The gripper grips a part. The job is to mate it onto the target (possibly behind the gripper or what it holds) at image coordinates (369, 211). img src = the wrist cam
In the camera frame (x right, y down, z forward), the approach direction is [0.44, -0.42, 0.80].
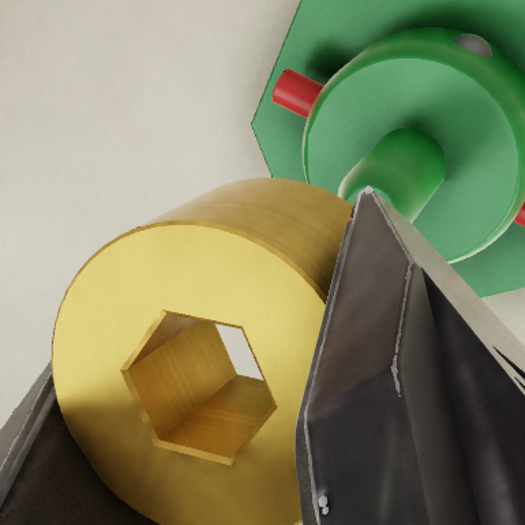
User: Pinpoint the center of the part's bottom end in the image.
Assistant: (275, 324)
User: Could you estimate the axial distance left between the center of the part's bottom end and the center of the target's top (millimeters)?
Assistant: 33.3 mm
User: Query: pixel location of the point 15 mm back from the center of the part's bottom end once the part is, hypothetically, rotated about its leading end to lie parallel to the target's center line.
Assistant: (211, 401)
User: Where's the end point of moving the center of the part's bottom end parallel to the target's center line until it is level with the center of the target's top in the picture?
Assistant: (379, 200)
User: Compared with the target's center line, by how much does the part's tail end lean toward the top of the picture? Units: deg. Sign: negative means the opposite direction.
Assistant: 6.7
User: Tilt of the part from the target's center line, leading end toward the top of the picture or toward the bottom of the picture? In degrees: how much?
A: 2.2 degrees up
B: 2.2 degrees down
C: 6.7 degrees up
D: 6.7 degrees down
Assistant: D
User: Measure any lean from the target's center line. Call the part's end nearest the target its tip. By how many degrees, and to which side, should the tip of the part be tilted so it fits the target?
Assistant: 1.7° to the left
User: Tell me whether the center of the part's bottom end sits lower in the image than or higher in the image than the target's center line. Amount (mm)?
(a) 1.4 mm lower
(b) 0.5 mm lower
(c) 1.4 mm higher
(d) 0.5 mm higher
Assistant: c
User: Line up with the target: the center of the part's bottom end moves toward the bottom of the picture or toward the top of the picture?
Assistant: Down
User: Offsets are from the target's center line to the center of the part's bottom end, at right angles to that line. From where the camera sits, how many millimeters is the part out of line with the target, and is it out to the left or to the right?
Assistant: 1.0 mm, to the right
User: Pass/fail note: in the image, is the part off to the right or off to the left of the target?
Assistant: Off to the right
